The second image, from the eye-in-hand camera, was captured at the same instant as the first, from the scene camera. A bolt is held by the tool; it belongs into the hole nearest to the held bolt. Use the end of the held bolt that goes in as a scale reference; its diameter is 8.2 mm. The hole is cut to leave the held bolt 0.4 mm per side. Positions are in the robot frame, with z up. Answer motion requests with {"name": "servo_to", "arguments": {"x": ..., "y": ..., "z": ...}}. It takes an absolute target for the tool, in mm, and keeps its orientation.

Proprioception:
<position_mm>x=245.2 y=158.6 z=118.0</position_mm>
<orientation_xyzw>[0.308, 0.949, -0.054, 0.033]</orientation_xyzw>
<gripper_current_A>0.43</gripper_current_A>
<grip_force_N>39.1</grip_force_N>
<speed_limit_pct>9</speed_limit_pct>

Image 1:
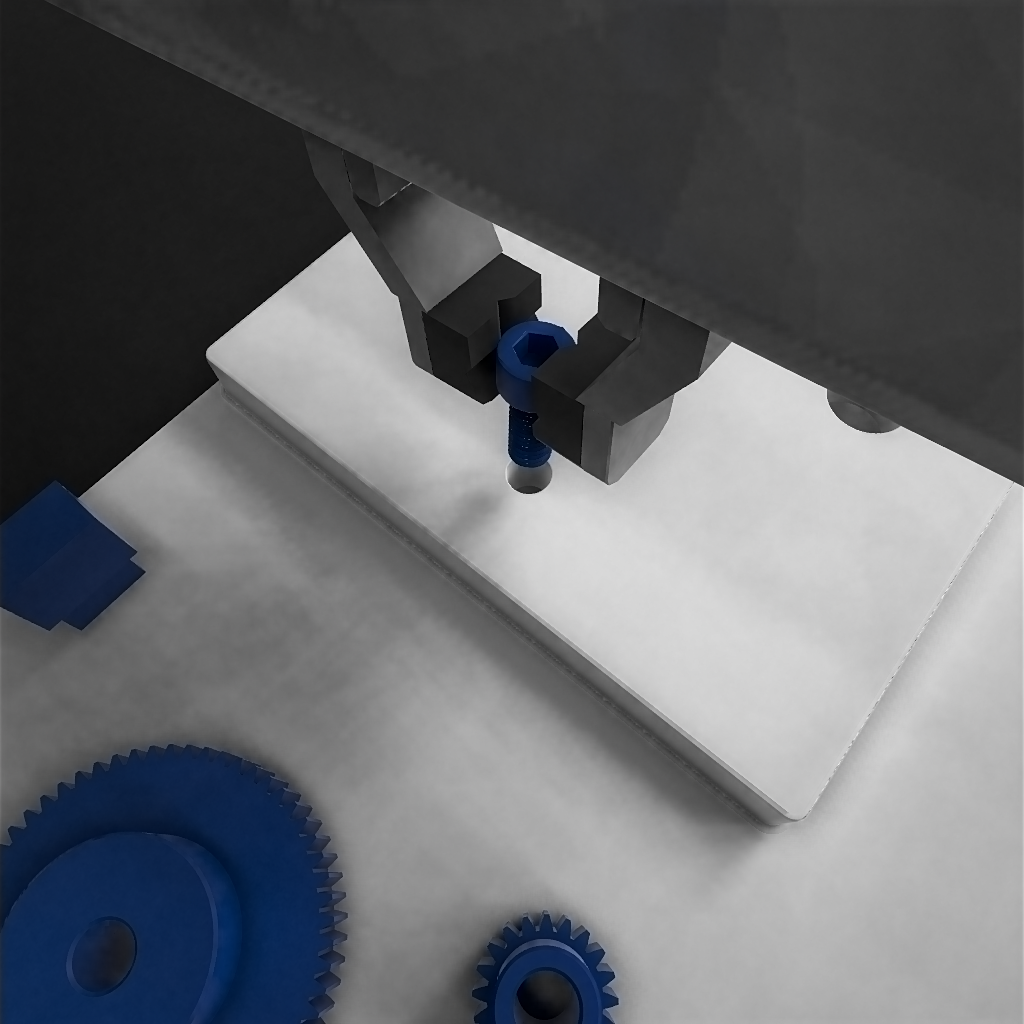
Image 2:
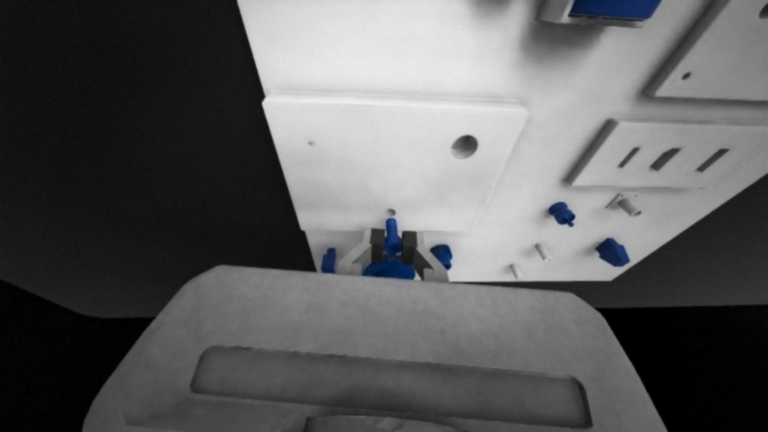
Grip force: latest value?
39.1 N
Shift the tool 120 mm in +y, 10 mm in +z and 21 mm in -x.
{"name": "servo_to", "arguments": {"x": 224.2, "y": 278.6, "z": 128.0}}
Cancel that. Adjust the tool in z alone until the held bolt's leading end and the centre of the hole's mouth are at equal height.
{"name": "servo_to", "arguments": {"x": 245.2, "y": 158.6, "z": 108.7}}
